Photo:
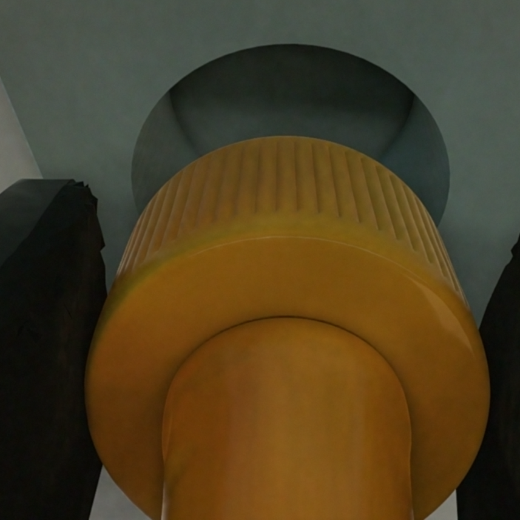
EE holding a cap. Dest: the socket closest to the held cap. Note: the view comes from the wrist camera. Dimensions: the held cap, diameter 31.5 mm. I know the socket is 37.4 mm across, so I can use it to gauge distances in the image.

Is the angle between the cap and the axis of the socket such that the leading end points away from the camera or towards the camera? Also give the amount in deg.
Away, 15°

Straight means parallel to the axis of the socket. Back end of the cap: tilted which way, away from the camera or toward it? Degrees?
Toward the camera, 15°

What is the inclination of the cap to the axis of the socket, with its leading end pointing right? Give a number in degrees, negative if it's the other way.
-1

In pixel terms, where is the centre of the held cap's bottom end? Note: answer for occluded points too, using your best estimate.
(284, 287)

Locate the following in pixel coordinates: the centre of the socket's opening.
(288, 193)

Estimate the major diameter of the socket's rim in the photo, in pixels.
319 px

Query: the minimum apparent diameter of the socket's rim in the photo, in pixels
262 px

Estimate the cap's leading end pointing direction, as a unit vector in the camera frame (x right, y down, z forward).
[0.02, -0.36, 0.93]

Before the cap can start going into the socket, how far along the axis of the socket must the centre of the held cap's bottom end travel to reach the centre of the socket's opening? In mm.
16.2 mm

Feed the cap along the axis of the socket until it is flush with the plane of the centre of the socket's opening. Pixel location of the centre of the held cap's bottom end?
(286, 193)
